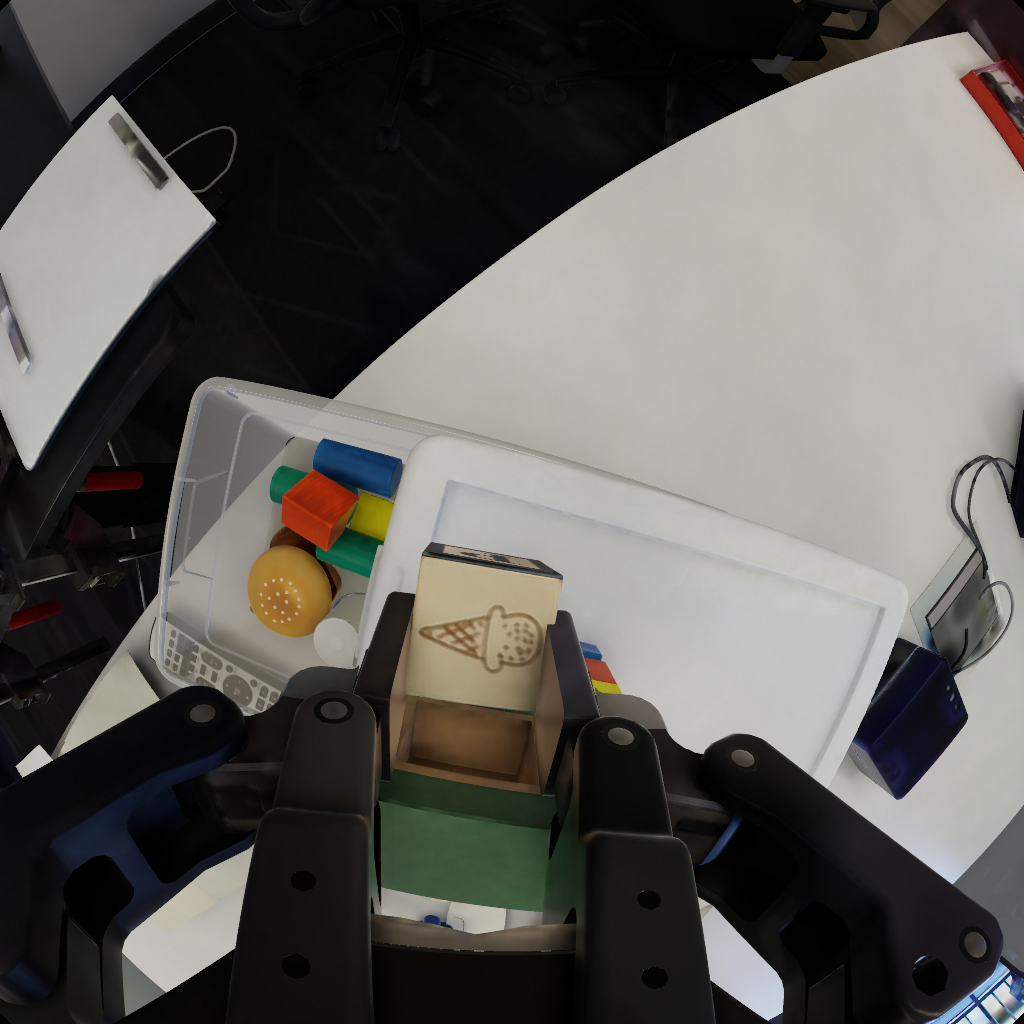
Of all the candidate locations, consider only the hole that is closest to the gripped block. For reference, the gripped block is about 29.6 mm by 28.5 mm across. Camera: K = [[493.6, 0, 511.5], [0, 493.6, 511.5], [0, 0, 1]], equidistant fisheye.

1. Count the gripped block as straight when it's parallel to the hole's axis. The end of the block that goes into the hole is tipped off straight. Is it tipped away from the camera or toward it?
toward
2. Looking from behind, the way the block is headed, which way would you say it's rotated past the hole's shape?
Counterclockwise.
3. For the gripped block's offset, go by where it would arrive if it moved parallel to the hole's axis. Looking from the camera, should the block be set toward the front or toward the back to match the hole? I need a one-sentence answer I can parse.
It should be set toward the front.
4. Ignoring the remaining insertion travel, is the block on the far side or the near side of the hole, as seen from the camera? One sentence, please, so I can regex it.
It is on the far side.
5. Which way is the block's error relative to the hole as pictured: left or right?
Left
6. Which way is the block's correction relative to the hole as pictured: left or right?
Right
